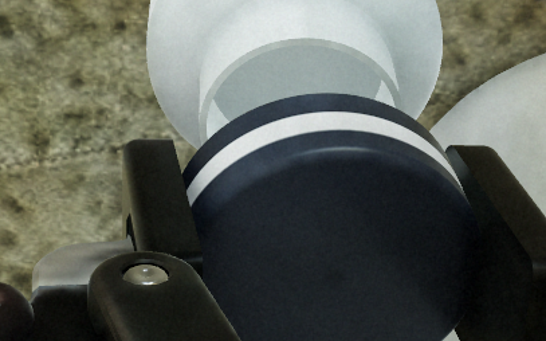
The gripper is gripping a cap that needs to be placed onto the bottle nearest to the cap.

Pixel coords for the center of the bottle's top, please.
(300, 127)
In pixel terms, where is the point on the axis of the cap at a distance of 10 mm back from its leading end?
(324, 258)
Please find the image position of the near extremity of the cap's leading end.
(297, 92)
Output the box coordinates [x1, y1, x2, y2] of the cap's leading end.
[170, 90, 456, 324]
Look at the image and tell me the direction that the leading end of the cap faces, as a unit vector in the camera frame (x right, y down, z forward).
[0.00, -0.50, 0.87]
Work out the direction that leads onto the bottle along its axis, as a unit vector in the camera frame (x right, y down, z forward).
[0.10, -0.52, 0.85]
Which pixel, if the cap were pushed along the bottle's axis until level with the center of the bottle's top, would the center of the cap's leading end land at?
(301, 126)
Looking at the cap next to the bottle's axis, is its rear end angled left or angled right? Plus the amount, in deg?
5° right
